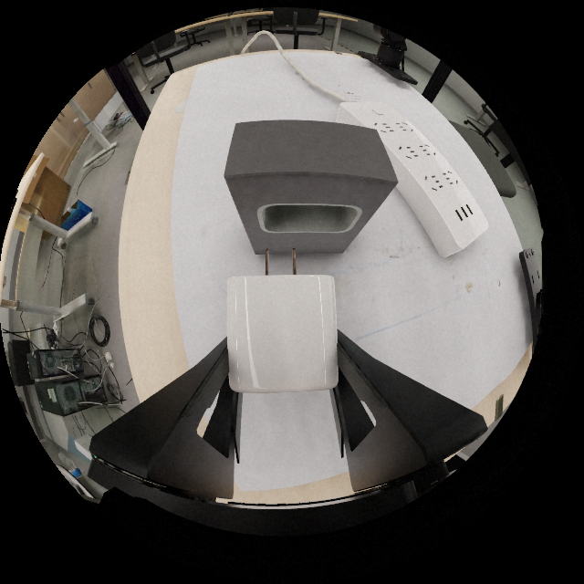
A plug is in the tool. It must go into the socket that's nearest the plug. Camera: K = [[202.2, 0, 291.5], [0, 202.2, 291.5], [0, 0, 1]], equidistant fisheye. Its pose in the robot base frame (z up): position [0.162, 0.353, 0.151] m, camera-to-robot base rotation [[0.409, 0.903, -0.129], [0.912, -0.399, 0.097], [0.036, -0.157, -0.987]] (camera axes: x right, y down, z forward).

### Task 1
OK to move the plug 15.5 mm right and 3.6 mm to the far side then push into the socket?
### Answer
Yes. It's already straight, so go ahead.
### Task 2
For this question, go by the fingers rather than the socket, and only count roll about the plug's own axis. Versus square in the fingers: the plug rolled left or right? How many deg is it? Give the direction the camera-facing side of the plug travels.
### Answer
1.2° right
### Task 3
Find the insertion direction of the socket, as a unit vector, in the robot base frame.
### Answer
[-0.92, 0.38, 0.00]
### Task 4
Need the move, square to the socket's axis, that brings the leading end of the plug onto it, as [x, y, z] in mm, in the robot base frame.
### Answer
[6.0, 14.5, -2.5]
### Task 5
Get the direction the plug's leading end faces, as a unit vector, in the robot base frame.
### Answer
[-0.92, 0.38, -0.02]
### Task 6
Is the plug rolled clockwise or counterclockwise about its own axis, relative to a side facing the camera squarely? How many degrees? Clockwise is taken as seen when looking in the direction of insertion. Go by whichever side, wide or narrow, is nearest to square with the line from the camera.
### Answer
0.7° clockwise
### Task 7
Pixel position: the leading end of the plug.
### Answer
(280, 248)
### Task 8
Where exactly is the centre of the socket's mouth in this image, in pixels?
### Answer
(309, 219)
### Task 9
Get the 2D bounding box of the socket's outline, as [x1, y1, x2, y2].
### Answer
[261, 205, 357, 231]
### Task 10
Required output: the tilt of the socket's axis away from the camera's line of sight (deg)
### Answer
60.8
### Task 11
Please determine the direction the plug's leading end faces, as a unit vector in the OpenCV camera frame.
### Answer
[-0.03, -0.98, 0.18]
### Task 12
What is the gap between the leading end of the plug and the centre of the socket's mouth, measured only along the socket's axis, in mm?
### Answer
17.8
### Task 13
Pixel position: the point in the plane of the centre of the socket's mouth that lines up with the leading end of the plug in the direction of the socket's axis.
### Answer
(280, 217)
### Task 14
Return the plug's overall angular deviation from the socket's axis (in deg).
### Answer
1.2
